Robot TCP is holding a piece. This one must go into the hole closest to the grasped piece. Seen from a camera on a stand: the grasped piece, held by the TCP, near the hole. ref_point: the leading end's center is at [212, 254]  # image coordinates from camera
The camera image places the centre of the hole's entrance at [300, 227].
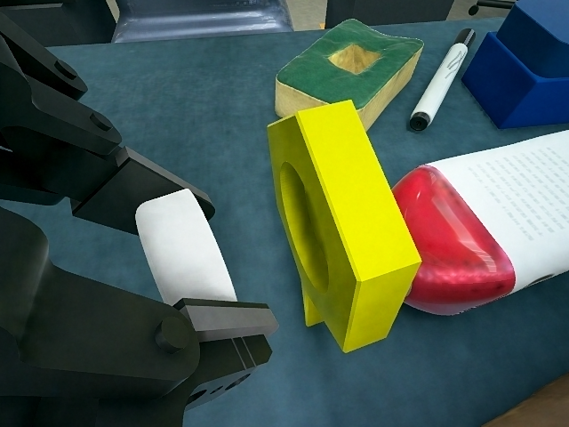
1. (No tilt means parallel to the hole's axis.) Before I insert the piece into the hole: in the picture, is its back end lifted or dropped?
Dropped
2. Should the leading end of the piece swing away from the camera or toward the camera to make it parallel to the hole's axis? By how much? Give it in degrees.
Toward, 12.0°
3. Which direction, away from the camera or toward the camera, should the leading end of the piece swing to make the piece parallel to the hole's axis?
Toward
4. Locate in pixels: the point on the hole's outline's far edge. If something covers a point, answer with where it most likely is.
[290, 231]
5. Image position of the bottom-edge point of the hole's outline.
[320, 293]
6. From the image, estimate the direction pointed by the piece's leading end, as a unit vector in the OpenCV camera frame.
[0.86, -0.34, 0.37]
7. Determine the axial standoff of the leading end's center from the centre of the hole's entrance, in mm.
28.1 mm
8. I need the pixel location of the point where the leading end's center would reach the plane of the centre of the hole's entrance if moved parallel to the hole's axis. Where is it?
[301, 228]
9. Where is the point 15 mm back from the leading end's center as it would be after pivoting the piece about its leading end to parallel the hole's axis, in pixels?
[160, 269]
